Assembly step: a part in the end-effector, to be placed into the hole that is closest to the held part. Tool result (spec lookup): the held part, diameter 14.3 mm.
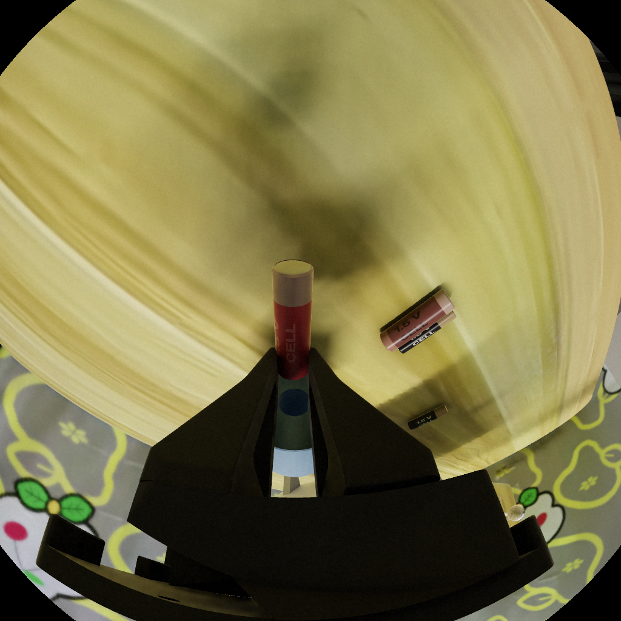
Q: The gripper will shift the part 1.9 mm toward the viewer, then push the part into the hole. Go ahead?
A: Not yet. Tilt the part's back end 6° toward the viewer, pivoting on its leading end. Then make that move, and guide it straight in.
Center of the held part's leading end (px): (293, 370)
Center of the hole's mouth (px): (294, 401)
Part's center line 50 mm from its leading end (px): (292, 267)
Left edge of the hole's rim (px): (278, 401)
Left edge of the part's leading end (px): (277, 370)
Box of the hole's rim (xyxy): [278, 388, 311, 416]
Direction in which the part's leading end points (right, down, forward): [-0.04, 0.84, 0.55]
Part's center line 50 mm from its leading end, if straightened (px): (293, 274)
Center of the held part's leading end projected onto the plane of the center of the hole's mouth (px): (293, 398)
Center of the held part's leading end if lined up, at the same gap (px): (294, 374)
